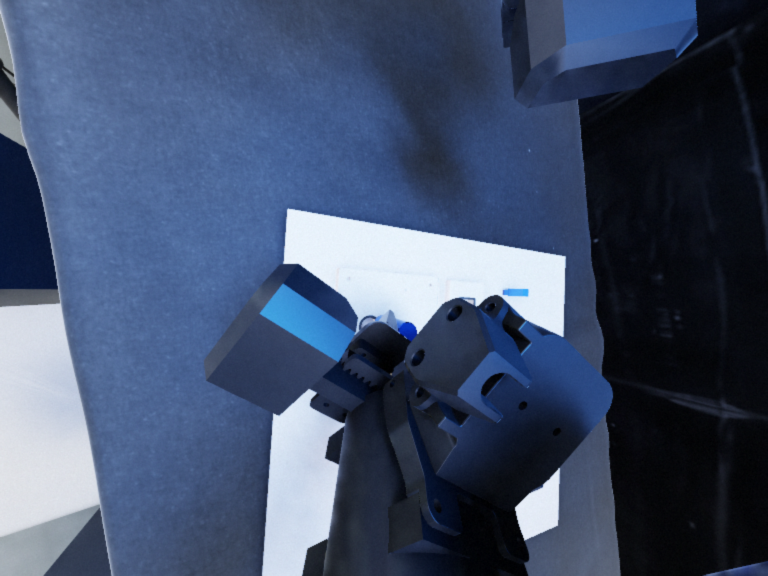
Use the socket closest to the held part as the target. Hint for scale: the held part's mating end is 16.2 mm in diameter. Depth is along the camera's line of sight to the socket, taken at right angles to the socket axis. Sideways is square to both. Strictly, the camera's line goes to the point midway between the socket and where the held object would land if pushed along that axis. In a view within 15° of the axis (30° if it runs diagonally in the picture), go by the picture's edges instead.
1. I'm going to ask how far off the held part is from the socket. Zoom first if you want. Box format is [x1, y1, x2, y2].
[320, 270, 420, 370]
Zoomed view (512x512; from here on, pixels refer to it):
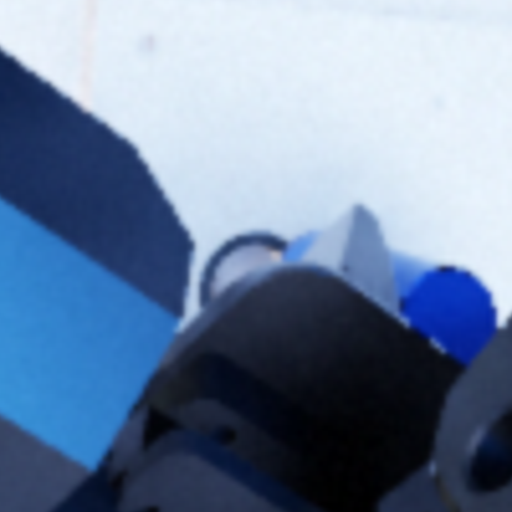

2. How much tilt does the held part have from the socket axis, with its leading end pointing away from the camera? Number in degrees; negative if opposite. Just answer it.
0.4

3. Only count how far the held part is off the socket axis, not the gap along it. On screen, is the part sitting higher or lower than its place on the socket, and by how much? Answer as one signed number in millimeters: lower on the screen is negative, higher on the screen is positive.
+6.3 mm

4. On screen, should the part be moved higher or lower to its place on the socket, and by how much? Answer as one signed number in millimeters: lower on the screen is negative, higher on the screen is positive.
-6.3 mm

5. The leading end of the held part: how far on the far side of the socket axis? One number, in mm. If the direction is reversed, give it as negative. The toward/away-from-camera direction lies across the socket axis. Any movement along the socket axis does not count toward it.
3.1

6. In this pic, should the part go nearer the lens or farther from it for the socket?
Nearer

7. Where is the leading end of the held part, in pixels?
(318, 275)

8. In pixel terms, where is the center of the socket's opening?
(254, 290)

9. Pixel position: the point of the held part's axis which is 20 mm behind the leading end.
(363, 291)

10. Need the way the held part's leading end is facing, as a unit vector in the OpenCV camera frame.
[-0.37, 0.00, 0.93]

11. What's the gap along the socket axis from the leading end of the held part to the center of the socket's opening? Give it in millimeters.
Can't tell exactly from this far: roughly 0 to 24 mm. A closer look would help.

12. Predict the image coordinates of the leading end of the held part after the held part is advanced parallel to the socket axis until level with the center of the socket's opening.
(279, 263)
